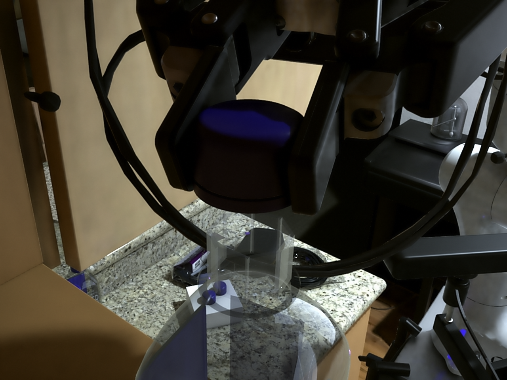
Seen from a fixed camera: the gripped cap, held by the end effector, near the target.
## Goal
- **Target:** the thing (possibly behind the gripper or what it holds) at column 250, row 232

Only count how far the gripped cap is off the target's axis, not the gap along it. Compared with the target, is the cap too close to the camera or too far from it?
Too close
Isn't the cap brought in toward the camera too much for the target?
Yes
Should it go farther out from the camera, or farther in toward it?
Farther out from the camera, 1.9 mm.
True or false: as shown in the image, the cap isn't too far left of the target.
False
